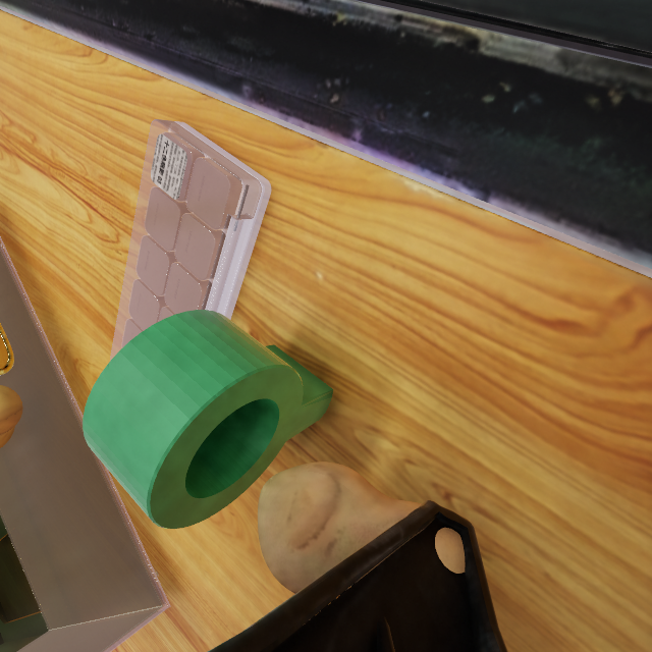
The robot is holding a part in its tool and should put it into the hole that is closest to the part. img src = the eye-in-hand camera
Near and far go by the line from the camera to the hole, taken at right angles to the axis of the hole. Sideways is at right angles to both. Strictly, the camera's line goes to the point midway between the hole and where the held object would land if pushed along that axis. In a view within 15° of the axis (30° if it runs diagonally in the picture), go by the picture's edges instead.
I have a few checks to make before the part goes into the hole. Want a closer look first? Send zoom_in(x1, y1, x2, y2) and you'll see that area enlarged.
zoom_in(130, 350, 390, 610)
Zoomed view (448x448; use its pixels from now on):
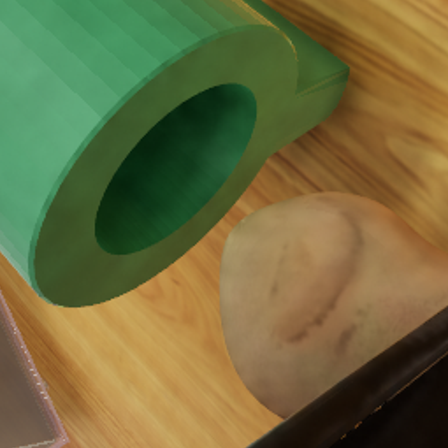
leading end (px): [232, 231]
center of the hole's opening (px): [181, 169]
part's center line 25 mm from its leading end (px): [369, 334]
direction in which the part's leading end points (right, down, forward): [-0.82, -0.49, 0.30]
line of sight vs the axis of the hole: 64°
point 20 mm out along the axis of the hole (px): [270, 253]
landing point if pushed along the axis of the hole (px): [176, 177]
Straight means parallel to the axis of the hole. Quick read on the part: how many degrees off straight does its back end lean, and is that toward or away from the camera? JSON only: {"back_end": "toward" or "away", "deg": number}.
{"back_end": "away", "deg": 8}
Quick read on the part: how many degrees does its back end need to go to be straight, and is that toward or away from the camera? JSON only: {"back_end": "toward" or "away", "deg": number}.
{"back_end": "toward", "deg": 8}
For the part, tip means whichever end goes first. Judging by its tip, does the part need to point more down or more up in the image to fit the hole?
up
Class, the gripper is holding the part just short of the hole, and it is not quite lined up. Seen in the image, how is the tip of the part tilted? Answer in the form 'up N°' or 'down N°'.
down 6°
